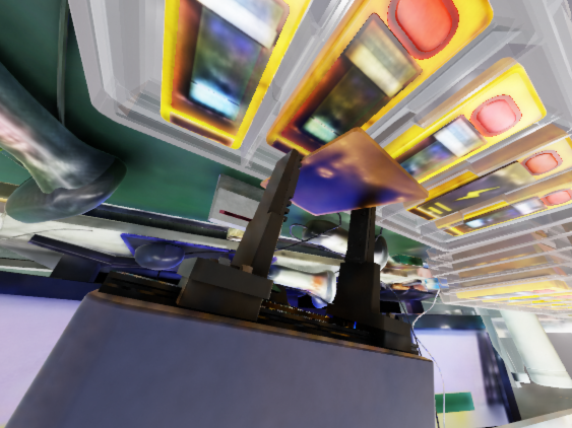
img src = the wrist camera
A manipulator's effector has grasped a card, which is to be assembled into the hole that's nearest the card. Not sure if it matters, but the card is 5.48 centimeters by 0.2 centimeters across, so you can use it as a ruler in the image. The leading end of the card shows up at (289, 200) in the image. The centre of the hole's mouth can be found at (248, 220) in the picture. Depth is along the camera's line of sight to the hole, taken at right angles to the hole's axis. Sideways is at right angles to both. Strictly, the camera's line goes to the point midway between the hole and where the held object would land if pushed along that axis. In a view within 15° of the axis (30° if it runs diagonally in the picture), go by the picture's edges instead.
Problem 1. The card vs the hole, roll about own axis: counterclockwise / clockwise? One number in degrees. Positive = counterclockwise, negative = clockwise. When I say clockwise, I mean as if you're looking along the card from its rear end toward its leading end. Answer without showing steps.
-7
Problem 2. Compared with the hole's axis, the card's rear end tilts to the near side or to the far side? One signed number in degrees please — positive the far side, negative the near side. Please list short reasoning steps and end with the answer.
Leading end at (289, 200)
50 mm back along its center line: (335, 186)
If it were straight, that would be at (336, 178)
The difference has a component of 3.5 px to the near side
At about 1.12 px/mm, that's 3.5 / 1.12 = 3.1 mm
Its rear end leans asin(3.1 / 50) = 4° that way, so its leading end points to the far side
Answer: -4
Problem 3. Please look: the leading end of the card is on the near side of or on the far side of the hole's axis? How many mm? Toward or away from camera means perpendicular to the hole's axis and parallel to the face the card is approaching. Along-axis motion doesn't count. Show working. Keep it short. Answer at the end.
Leading end at (289, 200), hole at (248, 220)
Gap along the axis ≈ 82.5 mm
Pushed straight in, it lands at (249, 219)
Its miss has a component of 0.6 px to the far side
Scale that way ≈ 0.83 px/mm
Offset = 0.6 / 0.83 = 0.7 mm
Answer: 0.7 mm to the far side
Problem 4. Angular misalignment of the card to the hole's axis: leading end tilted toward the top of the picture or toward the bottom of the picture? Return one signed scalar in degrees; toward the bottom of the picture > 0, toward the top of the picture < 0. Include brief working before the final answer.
Leading end at (289, 200)
50 mm back along its center line: (335, 186)
If it were straight, that would be at (336, 178)
The difference has a component of 6.5 px toward the bottom of the picture
At about 1.72 px/mm, that's 6.5 / 1.72 = 3.8 mm
Its rear end leans asin(3.8 / 50) = 4° that way, so its leading end points toward the top of the picture
Answer: -4
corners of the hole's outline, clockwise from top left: (224, 210), (271, 225), (270, 228), (223, 213)
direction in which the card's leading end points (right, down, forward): [-0.53, 0.12, 0.84]
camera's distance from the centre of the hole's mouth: 22.9 cm
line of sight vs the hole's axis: 24°
